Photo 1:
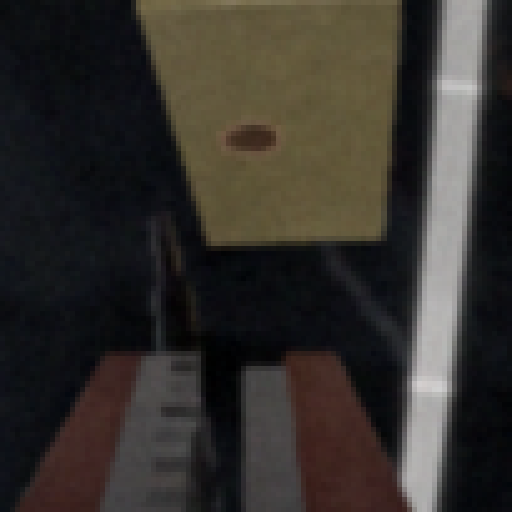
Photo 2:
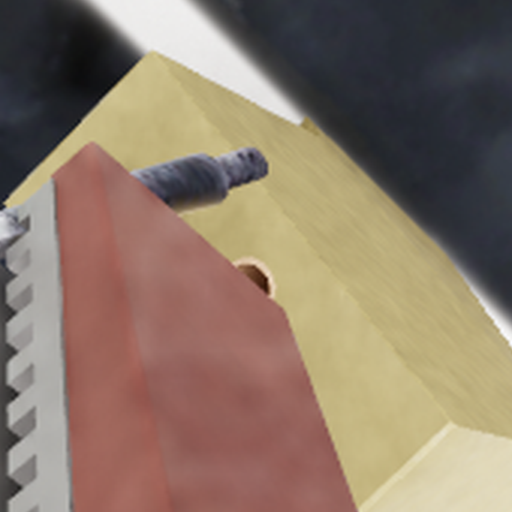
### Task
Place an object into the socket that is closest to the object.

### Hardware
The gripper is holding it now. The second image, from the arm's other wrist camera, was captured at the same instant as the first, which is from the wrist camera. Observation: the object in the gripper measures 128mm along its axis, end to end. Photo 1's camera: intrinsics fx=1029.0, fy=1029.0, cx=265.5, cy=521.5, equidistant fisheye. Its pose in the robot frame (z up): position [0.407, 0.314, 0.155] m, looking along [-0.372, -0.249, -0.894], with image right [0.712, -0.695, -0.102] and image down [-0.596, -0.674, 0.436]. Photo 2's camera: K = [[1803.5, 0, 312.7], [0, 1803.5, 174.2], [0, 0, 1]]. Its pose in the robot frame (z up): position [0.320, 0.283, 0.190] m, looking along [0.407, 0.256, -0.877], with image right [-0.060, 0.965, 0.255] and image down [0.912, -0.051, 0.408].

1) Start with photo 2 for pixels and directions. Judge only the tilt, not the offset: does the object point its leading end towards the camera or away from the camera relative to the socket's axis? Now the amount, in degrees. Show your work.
Leading end at [256, 162]
10 mm back along its center line: [205, 179]
If it were straight, that would be at [196, 134]
The difference has a component of 20.0 px towards the camera
At about 10.77 px/mm, that's 20.0 / 10.77 = 1.9 mm
Its rear end leans asin(1.9 / 10) = 11° that way, so its leading end points away from the camera
So: Away, 11°
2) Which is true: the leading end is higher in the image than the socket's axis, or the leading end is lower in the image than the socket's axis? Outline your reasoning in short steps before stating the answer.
Leading end at [256, 162], socket at [243, 295]
Gap along the axis ≈ 5.4 mm
Pushed straight in, it lands at [285, 176]
Its miss has a component of 126.0 px up in the image
Scale that way ≈ 11.66 px/mm
Offset = 126.0 / 11.66 = 10.8 mm
So: Higher
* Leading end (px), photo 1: [160, 218]
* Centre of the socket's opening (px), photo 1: [251, 138]
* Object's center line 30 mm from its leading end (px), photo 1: [204, 480]
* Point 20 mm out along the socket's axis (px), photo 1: [253, 336]
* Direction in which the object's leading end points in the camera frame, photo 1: [-0.18, -0.87, 0.46]
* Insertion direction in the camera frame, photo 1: [-0.01, -0.99, 0.16]
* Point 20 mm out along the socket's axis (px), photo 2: [119, 254]
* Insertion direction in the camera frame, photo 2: [0.44, 0.21, 0.87]
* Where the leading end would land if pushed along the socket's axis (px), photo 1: [161, 170]
